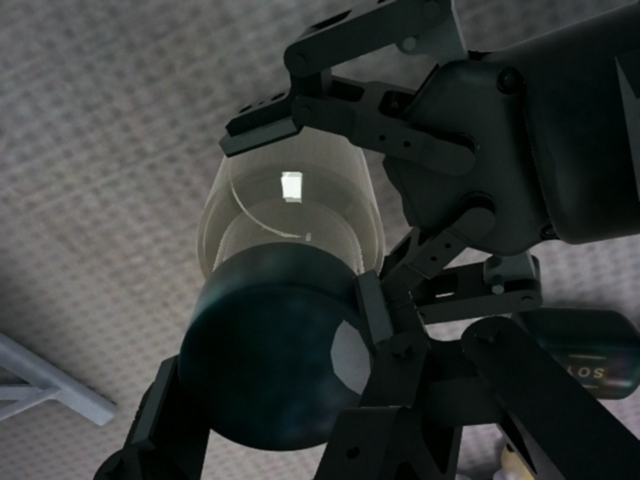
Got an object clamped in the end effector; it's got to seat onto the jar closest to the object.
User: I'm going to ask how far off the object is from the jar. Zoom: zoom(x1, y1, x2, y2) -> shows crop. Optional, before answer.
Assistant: zoom(120, 170, 420, 470)
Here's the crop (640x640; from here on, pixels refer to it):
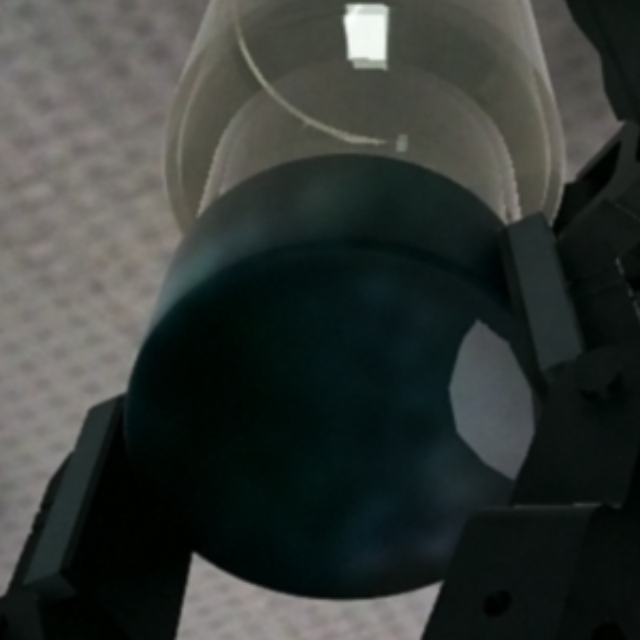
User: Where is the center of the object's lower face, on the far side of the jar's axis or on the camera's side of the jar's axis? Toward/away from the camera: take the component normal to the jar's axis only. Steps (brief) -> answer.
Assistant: Leading end at (350,325), jar at (358,284)
Gap along the axis ≈ 6.0 mm
Pushed straight on, it lands at (351,301)
Its miss has a component of 16.9 px away from the camera
Scale that way ≈ 4.92 px/mm
Offset = 16.9 / 4.92 = 3.4 mm
Answer: Far side
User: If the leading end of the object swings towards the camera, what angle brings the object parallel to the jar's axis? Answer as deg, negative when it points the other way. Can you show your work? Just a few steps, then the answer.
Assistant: Leading end at (350,325)
20 mm back along its center line: (347,401)
If it were straight, that would be at (344,414)
The difference has a component of 12.4 px towards the camera
At about 5.25 px/mm, that's 12.4 / 5.25 = 2.4 mm
Its tail end leans asin(2.4 / 20) = 7° that way, so its leading end points away from the camera
Answer: 7
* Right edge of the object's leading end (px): (536,333)
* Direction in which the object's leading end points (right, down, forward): [-0.04, -0.40, 0.92]
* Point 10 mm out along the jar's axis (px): (356,324)
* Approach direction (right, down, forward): [-0.02, -0.50, 0.86]
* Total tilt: 7 deg
